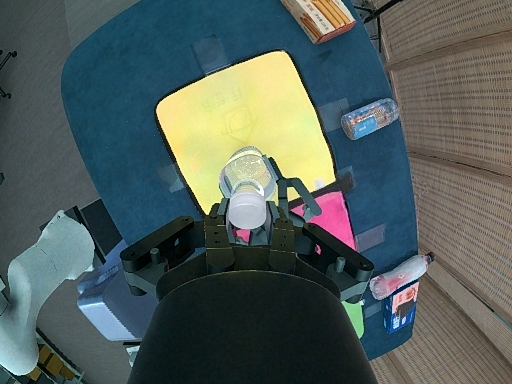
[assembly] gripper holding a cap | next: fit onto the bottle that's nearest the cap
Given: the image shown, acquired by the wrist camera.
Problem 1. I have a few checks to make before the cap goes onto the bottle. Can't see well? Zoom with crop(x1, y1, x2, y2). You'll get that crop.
crop(210, 140, 310, 240)
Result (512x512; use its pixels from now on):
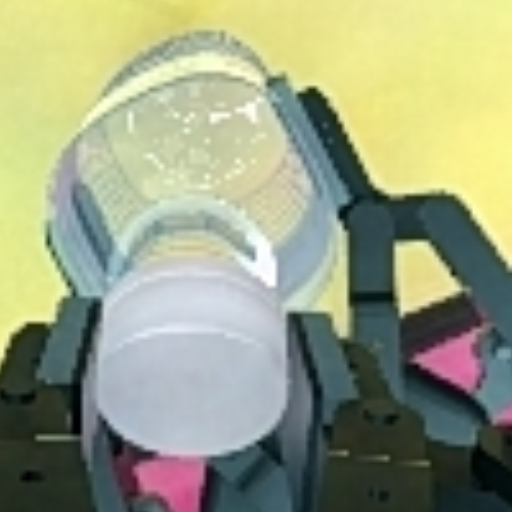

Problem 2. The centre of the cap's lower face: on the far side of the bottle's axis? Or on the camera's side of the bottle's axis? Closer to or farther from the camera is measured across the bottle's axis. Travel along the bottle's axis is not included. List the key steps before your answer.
Leading end at (193, 325), bottle at (190, 300)
Gap along the axis ≈ 7.8 mm
Pushed straight on, it lands at (193, 310)
Its miss has a component of 10.4 px away from the camera
Scale that way ≈ 5.36 px/mm
Offset = 10.4 / 5.36 = 1.9 mm
Final answer: far side

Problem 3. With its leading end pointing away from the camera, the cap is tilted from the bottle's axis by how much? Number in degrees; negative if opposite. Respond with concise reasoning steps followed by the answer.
Leading end at (193, 325)
10 mm back along its center line: (192, 367)
If it were straight, that would be at (193, 345)
The difference has a component of 24.5 px away from the camera
At about 5.71 px/mm, that's 24.5 / 5.71 = 4.3 mm
Its rear end leans asin(4.3 / 10) = 25° that way, so its leading end points towards the camera
Final answer: -25

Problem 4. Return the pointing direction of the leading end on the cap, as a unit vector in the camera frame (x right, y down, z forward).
[-0.01, -0.66, 0.75]
